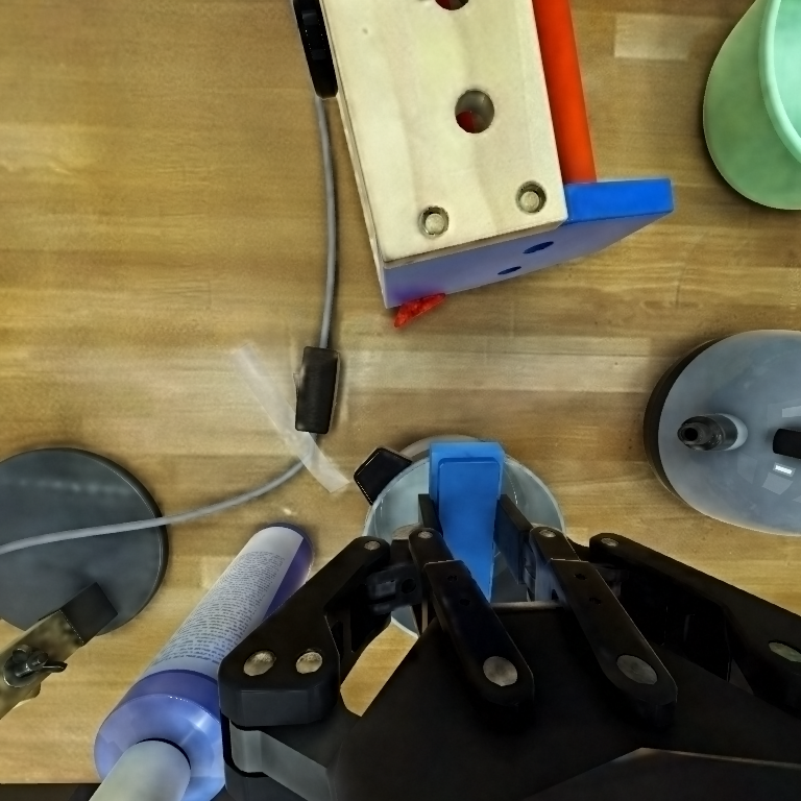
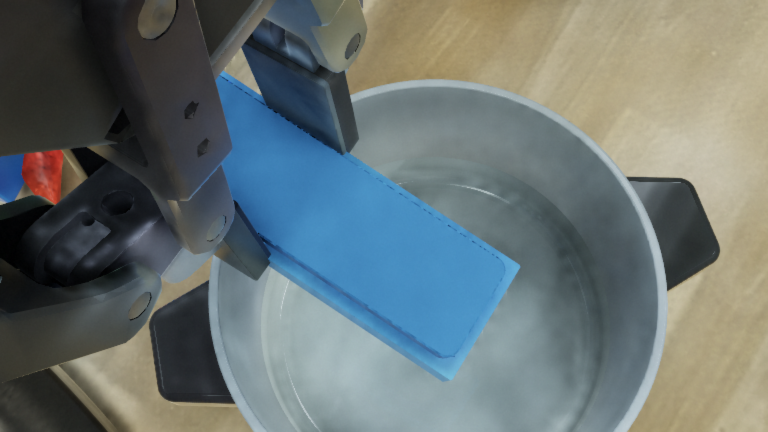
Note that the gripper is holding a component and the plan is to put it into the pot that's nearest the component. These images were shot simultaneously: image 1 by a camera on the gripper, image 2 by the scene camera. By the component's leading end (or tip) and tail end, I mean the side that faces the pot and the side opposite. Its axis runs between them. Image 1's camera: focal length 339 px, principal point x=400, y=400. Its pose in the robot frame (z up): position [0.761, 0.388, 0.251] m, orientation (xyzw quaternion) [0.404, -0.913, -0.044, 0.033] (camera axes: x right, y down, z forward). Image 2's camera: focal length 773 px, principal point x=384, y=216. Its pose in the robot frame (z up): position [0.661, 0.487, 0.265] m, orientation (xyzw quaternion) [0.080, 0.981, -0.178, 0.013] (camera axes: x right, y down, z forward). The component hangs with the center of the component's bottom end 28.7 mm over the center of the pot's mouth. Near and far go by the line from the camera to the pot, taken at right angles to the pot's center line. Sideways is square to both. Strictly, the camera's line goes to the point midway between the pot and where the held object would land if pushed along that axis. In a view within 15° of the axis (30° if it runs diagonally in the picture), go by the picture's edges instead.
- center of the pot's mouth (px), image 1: x=464, y=552
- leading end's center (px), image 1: x=459, y=529
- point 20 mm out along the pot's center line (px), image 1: x=472, y=572
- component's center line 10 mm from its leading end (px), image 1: x=463, y=543
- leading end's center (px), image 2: x=312, y=217
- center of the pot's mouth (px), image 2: x=433, y=279
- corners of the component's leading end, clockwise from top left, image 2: x=189, y=62, x=510, y=272, x=443, y=382, x=110, y=160
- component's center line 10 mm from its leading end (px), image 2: x=313, y=207
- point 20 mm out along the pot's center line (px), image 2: x=434, y=257
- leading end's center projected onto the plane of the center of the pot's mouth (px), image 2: x=327, y=253
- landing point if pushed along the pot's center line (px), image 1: x=449, y=505
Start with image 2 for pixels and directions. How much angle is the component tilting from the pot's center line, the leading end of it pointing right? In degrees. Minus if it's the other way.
-8
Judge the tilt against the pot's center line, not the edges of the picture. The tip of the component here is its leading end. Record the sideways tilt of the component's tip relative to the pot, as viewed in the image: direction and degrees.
Left, 8°
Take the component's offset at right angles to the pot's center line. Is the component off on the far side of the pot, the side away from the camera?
Yes
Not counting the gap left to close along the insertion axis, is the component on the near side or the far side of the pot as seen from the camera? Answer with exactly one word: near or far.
far
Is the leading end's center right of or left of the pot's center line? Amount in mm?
27.1 mm left
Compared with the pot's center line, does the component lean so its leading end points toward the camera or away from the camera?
away
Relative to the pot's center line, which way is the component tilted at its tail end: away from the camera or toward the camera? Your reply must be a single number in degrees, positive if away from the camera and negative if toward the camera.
-8
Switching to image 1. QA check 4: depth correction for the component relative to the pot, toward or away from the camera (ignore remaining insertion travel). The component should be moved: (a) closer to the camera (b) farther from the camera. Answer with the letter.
b
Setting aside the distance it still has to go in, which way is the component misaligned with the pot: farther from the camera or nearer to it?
Nearer
